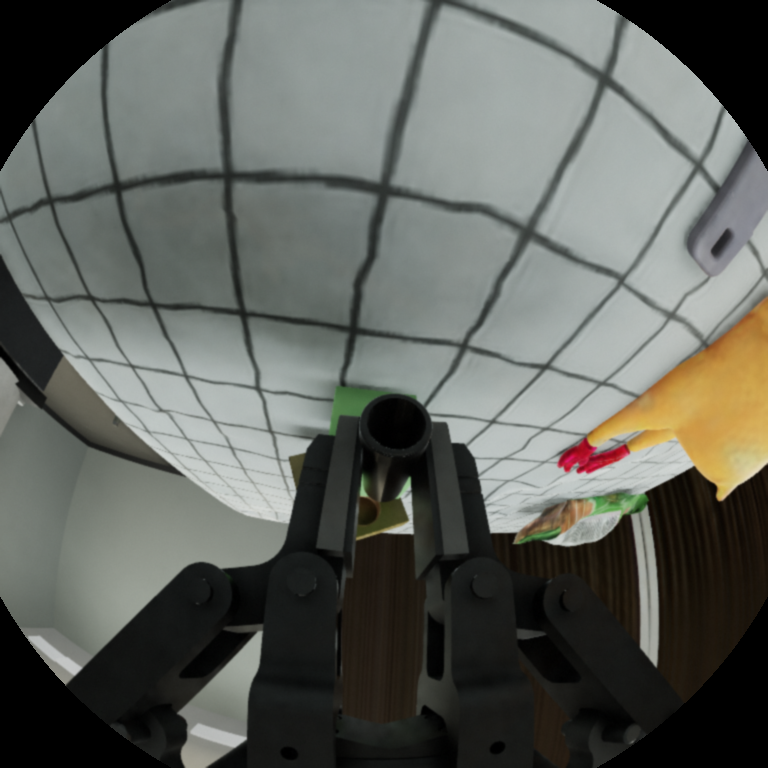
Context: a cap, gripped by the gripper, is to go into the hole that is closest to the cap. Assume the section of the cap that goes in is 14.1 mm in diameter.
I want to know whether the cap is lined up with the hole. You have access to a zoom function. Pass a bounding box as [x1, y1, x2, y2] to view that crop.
[290, 390, 450, 550]
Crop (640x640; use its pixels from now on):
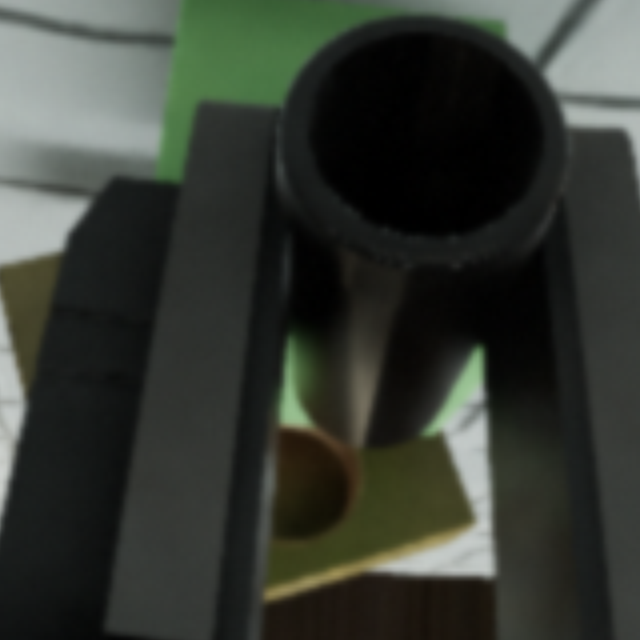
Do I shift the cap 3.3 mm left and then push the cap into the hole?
Not yet. Tilt the cap's rear end 4° right and 2° toward the bottom of the picture, pivoting on its leading end. Then make that move, and slide it straight in.
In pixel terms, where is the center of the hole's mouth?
[290, 474]
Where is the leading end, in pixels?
[371, 375]
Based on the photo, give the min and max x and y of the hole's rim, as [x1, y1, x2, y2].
[221, 409, 358, 540]
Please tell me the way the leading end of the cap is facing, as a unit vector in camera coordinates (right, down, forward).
[-0.07, 0.60, 0.80]
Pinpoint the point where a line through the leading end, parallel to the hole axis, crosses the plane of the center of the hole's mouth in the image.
[317, 479]
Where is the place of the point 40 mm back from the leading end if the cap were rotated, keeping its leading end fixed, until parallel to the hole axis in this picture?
[466, 184]
